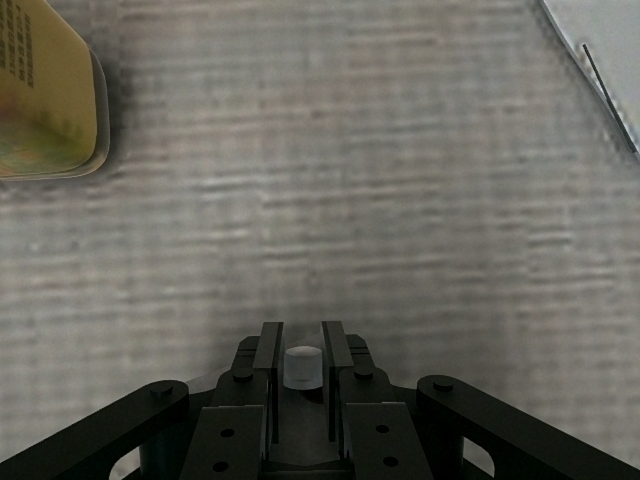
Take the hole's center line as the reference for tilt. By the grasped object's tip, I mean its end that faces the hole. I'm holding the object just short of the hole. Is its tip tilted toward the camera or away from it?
Toward the camera.

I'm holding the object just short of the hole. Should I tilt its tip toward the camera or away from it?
Away from the camera.

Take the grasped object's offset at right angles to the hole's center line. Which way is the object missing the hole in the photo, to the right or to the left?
It's missing it to the left.

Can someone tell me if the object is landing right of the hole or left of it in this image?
It's landing left of it.

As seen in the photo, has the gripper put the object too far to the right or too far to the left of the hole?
It has put it too far to the left.

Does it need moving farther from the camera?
Yes.

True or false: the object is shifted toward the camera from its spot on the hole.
True

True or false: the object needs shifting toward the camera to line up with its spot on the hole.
False
